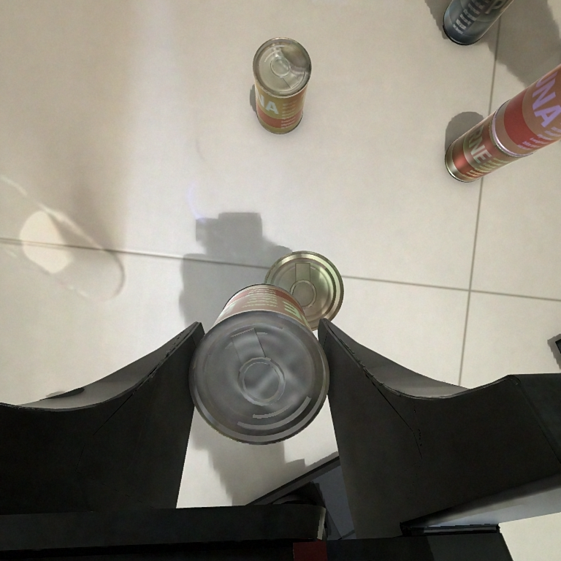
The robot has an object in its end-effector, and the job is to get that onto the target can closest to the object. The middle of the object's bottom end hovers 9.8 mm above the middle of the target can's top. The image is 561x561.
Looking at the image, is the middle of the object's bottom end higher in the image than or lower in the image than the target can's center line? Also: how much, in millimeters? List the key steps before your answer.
Leading end at x=263, y=325, target can at x=303, y=291
Gap along the axis ≈ 9.8 mm
Pushed straight on, it lands at x=263, y=323
Its miss has a component of 32.0 px toward the bottom of the picture
Scale that way ≈ 1.53 px/mm
Offset = 32.0 / 1.53 = 20.9 mm
Final answer: 20.9 mm lower
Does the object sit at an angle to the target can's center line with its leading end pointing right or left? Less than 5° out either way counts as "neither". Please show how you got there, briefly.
Leading end at x=263, y=325
50 mm back along its center line: x=260, y=352
If it were straight, that would be at x=261, y=341
The difference has a component of 0.9 px left
At about 2.13 px/mm, that's 0.9 / 2.13 = 0.4 mm
Its tail end leans asin(0.4 / 50) = 0° that way
Final answer: neither
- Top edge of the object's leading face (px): x=262, y=283
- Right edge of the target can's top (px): x=344, y=291
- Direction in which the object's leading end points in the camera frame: [-0.03, -0.12, 0.99]
